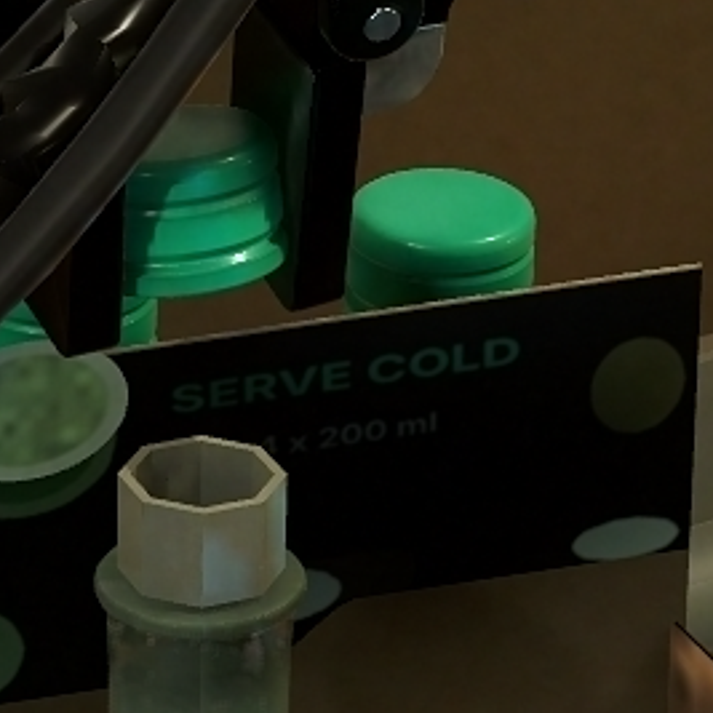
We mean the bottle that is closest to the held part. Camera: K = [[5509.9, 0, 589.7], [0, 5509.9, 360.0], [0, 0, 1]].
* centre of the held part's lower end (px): [182, 263]
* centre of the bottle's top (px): [202, 474]
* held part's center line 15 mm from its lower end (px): [171, 146]
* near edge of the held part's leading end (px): [180, 298]
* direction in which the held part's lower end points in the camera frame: [0.07, 0.94, 0.35]
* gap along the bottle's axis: 0.0273 m
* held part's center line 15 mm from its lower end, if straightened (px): [184, 151]
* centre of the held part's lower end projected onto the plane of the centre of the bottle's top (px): [179, 460]
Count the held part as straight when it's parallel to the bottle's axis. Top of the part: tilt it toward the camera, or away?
Toward
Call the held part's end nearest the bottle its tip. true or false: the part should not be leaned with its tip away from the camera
false
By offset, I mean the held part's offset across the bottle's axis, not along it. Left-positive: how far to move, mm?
-2.8 mm
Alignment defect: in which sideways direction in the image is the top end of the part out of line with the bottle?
Left
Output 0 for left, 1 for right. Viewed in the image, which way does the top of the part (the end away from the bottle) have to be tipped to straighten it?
1
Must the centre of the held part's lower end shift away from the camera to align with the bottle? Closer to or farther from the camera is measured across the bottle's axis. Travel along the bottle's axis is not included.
no
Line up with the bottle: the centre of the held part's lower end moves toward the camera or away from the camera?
toward
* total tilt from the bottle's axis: 9.0°
